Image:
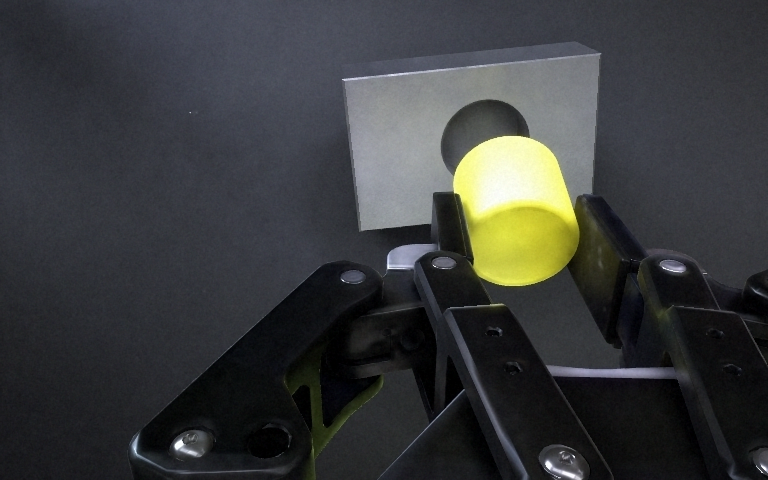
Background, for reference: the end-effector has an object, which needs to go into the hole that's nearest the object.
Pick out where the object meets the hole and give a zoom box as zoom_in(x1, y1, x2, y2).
zoom_in(380, 50, 610, 280)
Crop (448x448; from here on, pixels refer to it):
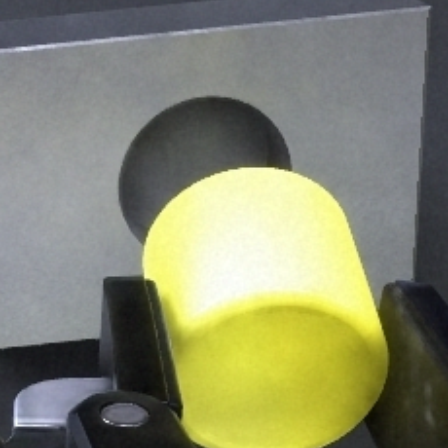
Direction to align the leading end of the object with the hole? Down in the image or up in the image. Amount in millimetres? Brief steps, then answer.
Leading end at (245, 255), hole at (205, 183)
Gap along the axis ≈ 45.9 mm
Pushed straight in, it lands at (187, 169)
Its miss has a component of 14.6 px up in the image
Scale that way ≈ 5.28 px/mm
Offset = 14.6 / 5.28 = 2.8 mm
So: 2.8 mm down
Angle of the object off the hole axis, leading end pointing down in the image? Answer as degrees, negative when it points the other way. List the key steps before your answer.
Leading end at (245, 255)
20 mm back along its center line: (264, 339)
If it were straight, that would be at (280, 307)
The difference has a component of 34.2 px down in the image
At about 6.76 px/mm, that's 34.2 / 6.76 = 5.1 mm
Its tail end leans asin(5.1 / 20) = 15° that way, so its leading end points up in the image
So: -15
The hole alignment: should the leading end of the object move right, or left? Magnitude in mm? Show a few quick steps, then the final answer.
Leading end at (245, 255), hole at (205, 183)
Gap along the axis ≈ 45.9 mm
Pushed straight in, it lands at (187, 169)
Its miss has a component of 19.1 px left
Scale that way ≈ 5.38 px/mm
Offset = 19.1 / 5.38 = 3.6 mm
So: 3.6 mm right
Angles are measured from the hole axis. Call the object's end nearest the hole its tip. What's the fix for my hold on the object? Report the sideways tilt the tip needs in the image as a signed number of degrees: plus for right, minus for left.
-5°
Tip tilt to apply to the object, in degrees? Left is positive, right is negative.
+5°
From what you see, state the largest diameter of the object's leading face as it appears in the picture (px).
209
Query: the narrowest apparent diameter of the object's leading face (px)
166
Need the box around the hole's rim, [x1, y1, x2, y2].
[118, 96, 291, 265]
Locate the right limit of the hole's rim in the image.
(291, 182)
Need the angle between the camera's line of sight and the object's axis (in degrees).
36
